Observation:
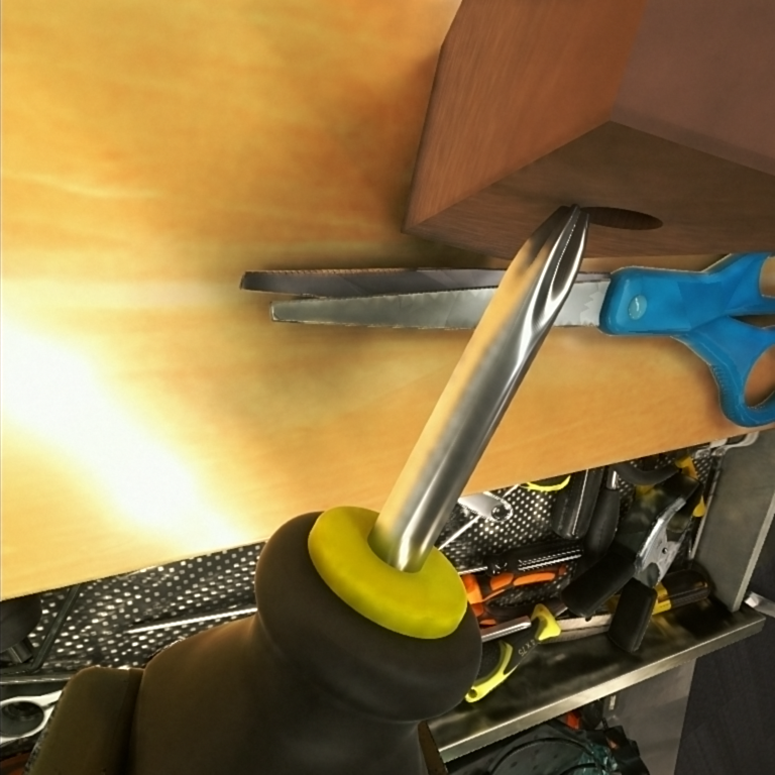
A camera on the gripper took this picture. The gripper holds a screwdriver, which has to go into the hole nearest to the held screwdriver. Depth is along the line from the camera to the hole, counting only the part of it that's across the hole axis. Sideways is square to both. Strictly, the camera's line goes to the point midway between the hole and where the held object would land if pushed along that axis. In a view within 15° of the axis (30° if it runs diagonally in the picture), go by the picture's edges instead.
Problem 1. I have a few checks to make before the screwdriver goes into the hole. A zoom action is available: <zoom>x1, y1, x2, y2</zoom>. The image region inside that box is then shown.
<zoom>295, 80, 775, 560</zoom>
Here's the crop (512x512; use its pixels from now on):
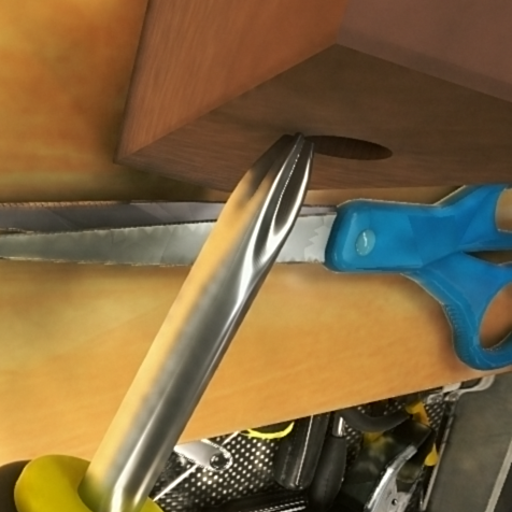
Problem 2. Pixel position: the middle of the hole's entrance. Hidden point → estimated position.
[342, 148]
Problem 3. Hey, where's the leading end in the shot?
[299, 140]
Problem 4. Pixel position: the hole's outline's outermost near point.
[348, 137]
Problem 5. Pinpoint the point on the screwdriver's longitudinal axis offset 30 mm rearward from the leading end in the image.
[137, 440]
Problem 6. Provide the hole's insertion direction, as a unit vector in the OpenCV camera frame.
[0.22, -0.94, -0.26]
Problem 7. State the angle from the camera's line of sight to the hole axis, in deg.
77.7°
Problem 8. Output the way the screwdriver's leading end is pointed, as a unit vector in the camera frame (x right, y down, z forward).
[0.45, -0.89, -0.10]
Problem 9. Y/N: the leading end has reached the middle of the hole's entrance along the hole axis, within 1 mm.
yes
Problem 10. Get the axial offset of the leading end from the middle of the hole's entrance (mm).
1 mm
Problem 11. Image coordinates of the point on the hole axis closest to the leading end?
[339, 154]
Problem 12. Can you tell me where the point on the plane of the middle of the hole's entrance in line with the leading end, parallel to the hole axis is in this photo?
[301, 133]
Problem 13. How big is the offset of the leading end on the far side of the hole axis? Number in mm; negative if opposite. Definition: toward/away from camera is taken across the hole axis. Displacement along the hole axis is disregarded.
-3
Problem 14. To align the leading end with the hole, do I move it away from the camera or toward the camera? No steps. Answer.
away
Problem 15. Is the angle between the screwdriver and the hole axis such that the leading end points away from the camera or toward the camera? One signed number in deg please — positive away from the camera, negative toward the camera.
12.8
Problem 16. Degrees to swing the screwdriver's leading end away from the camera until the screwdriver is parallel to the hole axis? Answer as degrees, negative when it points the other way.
-12.8
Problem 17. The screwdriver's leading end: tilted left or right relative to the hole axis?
right
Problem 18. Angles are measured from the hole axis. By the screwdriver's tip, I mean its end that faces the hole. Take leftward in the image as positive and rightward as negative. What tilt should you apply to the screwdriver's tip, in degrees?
9.9°
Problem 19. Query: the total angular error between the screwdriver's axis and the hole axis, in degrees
16.1°
